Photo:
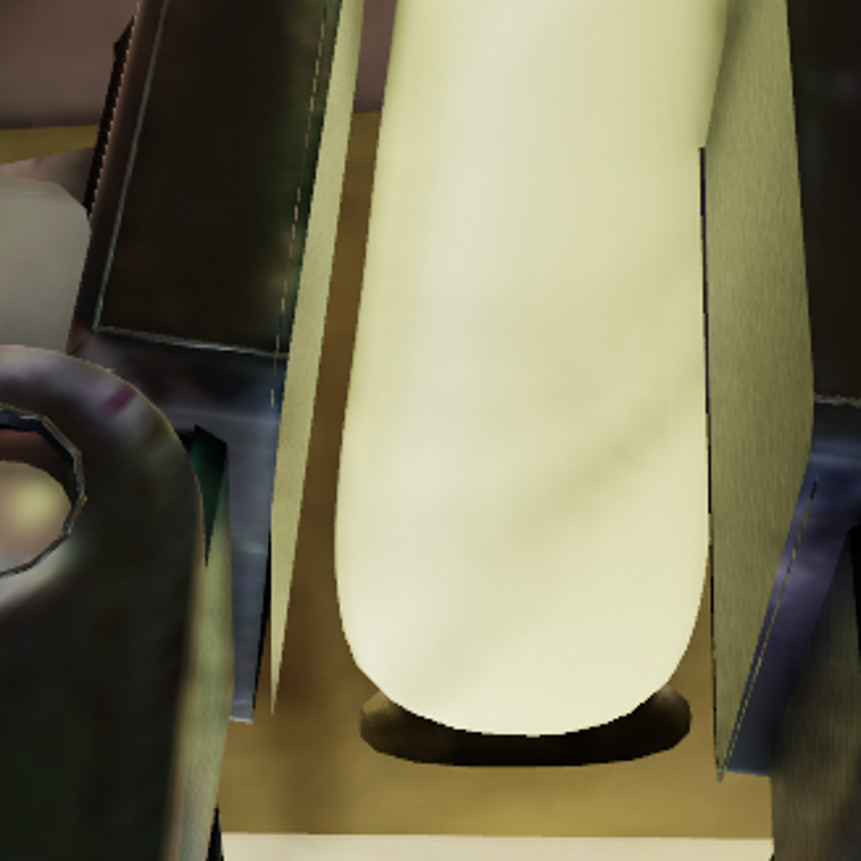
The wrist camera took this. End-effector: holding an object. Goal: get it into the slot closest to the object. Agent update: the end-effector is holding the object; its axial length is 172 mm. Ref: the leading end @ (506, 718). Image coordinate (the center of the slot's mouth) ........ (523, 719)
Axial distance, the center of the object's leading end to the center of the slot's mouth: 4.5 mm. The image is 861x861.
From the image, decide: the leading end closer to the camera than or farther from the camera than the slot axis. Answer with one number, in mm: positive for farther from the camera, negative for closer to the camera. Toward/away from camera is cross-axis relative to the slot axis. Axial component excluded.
-1.6

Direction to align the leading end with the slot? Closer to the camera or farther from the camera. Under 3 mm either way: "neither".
neither

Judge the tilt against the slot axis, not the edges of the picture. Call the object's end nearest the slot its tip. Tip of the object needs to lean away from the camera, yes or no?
Yes

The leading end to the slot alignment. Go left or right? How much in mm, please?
Right, 1.1 mm

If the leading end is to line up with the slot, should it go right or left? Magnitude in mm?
Right, 1.1 mm

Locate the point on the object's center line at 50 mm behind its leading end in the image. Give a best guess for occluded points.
(550, 237)

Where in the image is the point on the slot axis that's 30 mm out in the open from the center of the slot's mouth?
(470, 515)

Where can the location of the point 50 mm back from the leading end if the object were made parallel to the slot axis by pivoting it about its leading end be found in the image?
(396, 316)

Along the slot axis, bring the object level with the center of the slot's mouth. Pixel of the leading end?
(513, 743)

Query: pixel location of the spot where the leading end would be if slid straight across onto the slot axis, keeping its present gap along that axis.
(516, 692)
